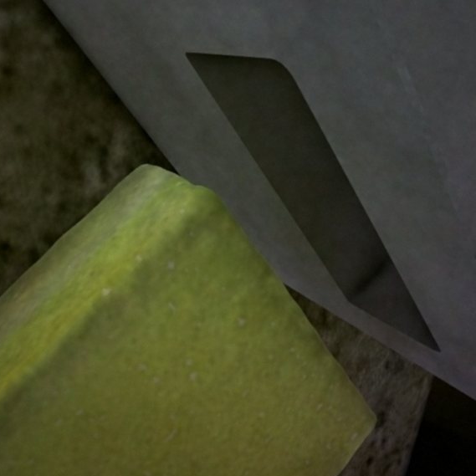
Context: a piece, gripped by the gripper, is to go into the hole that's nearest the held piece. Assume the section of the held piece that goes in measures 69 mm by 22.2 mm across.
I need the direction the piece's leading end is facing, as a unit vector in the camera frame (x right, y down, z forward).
[0.69, -0.70, 0.20]
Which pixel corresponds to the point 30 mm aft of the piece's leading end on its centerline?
(162, 426)
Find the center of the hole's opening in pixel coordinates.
(326, 218)
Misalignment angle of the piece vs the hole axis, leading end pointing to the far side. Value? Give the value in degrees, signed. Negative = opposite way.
+1
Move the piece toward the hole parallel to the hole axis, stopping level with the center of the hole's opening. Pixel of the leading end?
(337, 233)
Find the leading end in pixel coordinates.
(277, 299)
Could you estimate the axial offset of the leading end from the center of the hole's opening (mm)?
16.9 mm
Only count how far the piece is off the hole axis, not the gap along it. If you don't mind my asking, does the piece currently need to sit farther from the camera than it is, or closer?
closer
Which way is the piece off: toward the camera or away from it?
Away from the camera, 2.5 mm.
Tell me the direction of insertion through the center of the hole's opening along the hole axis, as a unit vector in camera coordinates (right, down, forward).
[0.69, -0.70, 0.19]
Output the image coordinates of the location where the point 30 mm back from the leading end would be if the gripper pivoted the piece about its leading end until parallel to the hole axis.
(162, 426)
